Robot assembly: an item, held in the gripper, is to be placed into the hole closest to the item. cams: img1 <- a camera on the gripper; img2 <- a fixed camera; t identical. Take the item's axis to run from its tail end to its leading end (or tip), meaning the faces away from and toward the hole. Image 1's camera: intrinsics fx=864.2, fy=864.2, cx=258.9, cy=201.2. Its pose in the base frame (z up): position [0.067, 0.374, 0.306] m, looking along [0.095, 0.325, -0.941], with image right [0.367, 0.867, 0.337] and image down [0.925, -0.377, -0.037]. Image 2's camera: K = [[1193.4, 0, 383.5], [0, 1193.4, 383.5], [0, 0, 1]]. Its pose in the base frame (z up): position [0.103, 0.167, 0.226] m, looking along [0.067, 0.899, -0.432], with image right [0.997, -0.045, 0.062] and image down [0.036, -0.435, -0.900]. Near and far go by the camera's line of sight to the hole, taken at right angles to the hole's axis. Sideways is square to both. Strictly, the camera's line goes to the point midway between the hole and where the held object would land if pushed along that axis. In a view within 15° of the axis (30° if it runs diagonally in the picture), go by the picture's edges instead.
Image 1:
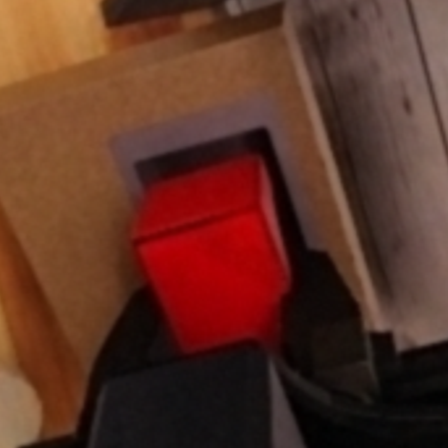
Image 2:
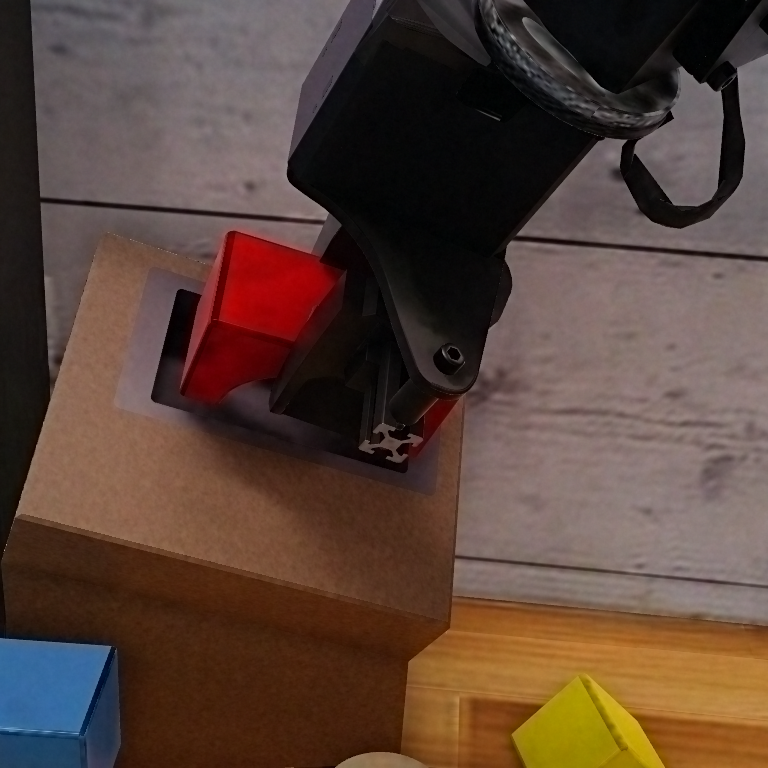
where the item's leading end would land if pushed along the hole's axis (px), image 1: (243, 269)
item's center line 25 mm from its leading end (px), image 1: (239, 327)
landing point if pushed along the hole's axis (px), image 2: (303, 385)

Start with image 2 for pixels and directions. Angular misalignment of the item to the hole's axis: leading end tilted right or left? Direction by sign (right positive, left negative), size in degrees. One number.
2.4

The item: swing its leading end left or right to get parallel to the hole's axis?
left

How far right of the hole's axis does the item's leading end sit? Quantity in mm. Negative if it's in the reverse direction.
3.1

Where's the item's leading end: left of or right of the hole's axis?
right
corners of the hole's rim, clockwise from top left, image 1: (132, 162), (266, 125), (339, 346), (218, 373)
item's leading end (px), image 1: (242, 274)
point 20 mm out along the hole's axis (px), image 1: (234, 301)
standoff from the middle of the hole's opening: 2.6 mm
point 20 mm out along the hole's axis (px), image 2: (318, 338)
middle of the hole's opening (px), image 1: (240, 258)
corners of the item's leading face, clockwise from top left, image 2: (197, 302), (422, 367), (417, 459), (178, 395)

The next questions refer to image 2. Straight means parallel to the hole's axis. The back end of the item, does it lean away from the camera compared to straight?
Yes

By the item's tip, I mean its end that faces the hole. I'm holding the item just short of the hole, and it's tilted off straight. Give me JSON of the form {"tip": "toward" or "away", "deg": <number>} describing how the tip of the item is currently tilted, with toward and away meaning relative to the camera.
{"tip": "toward", "deg": 3.0}
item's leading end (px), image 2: (306, 380)
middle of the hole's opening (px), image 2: (291, 380)
